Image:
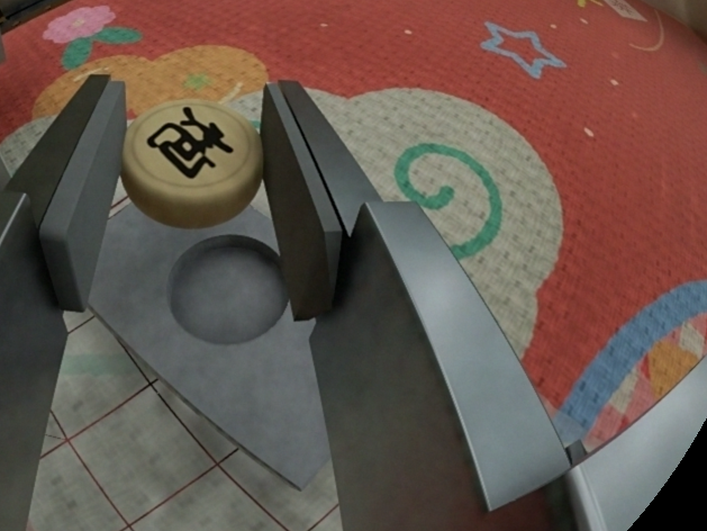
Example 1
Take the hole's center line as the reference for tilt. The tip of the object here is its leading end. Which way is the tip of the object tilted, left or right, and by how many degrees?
Left, 8.2 degrees
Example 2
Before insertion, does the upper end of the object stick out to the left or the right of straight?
right
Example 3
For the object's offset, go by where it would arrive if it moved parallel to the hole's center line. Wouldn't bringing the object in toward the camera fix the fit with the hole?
Yes
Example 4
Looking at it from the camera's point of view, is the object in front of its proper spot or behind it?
behind
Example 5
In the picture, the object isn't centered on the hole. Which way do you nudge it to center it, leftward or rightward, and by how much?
Rightward, 3.8 mm
